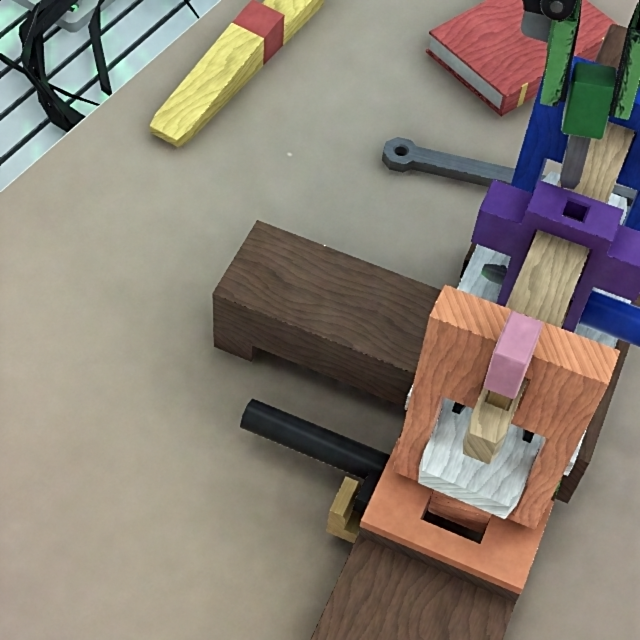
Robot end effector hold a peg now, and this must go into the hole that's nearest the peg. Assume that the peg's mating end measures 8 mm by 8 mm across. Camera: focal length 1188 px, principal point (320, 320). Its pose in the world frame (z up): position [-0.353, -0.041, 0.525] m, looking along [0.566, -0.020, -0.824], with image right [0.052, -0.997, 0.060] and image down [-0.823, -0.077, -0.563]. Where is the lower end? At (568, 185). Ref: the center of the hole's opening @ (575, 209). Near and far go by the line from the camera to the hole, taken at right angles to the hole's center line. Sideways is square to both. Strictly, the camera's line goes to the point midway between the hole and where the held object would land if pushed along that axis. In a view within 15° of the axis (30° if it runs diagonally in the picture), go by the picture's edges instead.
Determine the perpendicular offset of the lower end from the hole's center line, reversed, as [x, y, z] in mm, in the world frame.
[-9.5, -3.1, 0.0]
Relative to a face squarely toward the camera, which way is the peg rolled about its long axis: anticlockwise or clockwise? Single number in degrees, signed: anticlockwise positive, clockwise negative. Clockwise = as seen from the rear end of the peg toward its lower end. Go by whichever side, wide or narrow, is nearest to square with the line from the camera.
5
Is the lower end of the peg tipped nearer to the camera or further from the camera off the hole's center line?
nearer
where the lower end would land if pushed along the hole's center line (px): (565, 191)
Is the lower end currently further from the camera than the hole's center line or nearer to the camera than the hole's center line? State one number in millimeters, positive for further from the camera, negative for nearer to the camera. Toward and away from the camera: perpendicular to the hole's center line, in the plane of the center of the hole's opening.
8.0
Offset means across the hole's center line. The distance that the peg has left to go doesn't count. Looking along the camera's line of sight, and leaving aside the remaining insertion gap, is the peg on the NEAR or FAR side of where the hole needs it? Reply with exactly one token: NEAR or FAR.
FAR
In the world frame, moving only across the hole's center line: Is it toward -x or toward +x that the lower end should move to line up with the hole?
-x
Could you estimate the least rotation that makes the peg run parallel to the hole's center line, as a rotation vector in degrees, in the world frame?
[1, -12, 0]
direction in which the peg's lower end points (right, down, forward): [-0.05, 0.72, 0.69]
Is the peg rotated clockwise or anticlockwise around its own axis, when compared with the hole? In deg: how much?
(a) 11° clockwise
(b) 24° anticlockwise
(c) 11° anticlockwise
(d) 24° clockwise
c
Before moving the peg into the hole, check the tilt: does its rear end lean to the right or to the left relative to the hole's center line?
left
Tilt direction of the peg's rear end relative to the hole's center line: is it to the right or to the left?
left
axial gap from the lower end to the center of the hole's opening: 3.6 mm
